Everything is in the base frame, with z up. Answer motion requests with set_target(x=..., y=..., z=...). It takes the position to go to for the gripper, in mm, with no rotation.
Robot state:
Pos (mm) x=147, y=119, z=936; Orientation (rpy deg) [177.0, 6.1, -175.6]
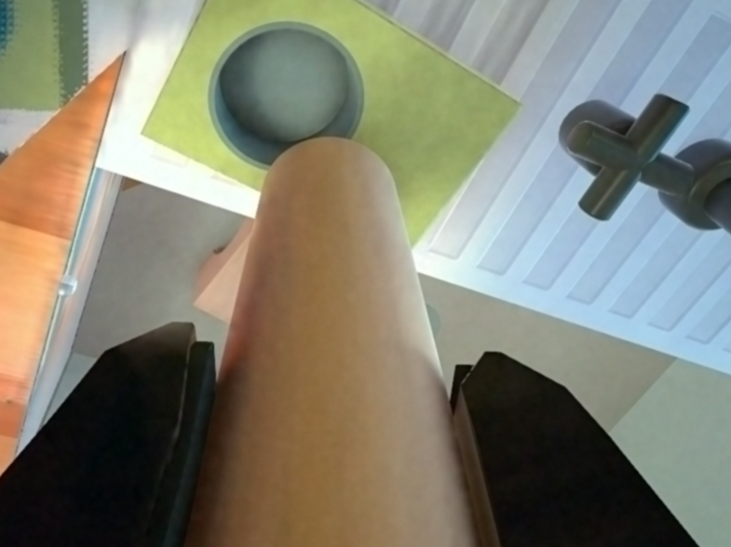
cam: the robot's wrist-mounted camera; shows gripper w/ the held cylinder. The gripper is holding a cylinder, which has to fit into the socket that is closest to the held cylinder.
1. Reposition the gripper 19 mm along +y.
set_target(x=147, y=138, z=936)
